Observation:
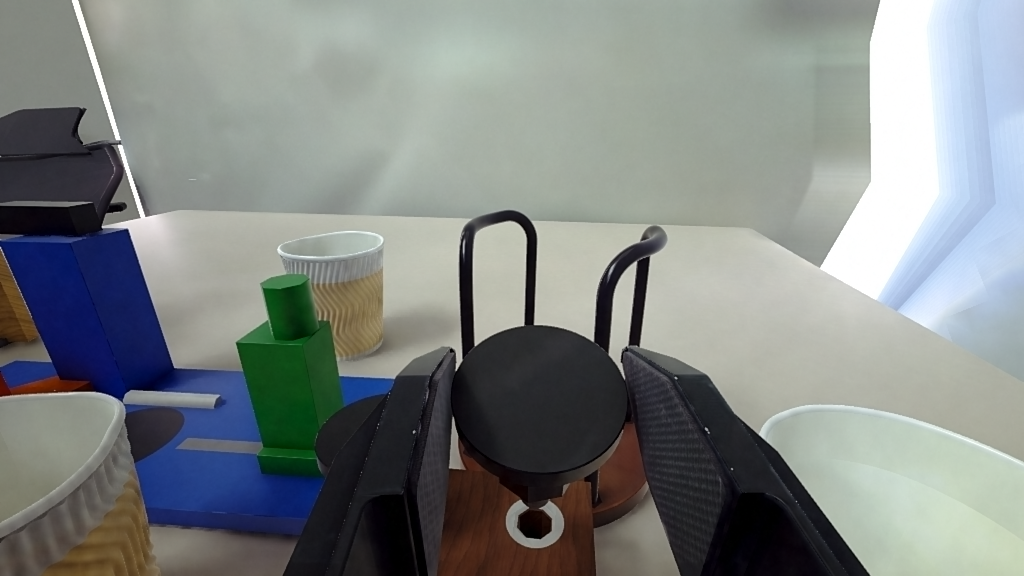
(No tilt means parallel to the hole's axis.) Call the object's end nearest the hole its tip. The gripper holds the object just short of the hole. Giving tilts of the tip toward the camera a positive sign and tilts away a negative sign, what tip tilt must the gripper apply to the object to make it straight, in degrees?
+20°

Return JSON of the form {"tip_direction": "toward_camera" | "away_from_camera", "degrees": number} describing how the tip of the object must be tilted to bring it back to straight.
{"tip_direction": "toward_camera", "degrees": 20}

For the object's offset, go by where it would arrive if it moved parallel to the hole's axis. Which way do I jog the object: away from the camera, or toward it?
away
